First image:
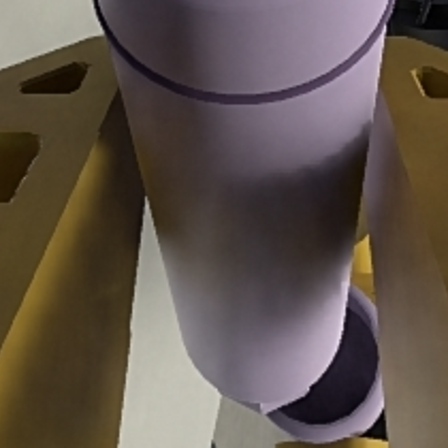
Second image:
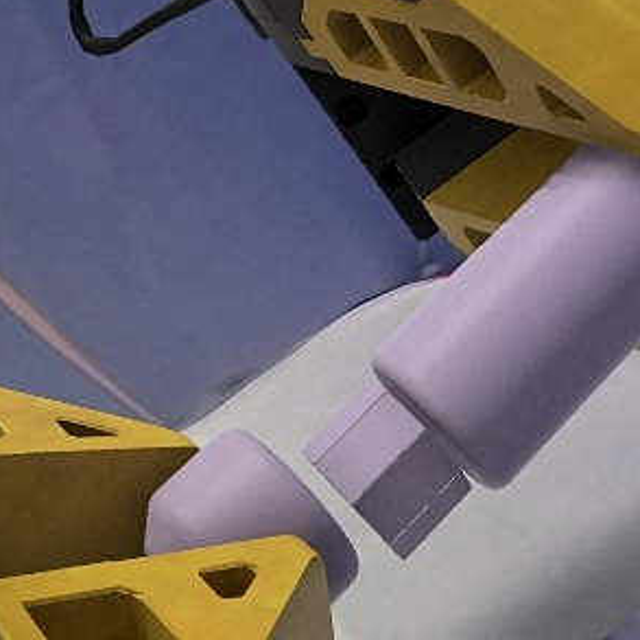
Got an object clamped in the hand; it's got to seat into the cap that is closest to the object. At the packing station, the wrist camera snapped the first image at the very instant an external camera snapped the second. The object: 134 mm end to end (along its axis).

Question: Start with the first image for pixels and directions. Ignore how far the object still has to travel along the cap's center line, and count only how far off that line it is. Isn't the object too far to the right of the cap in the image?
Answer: No
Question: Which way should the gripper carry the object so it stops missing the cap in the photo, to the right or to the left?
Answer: It should carry it to the right.
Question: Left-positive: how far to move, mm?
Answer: -7 mm
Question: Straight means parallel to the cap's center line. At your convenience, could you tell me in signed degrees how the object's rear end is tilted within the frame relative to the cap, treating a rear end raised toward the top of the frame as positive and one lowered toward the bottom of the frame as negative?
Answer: +6°
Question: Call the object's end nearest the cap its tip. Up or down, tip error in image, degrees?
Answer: Down 6°
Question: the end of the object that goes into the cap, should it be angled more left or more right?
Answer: right
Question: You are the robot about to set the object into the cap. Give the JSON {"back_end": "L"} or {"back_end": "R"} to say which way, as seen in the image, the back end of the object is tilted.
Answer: {"back_end": "R"}
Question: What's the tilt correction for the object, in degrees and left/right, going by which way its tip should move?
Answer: 7° right
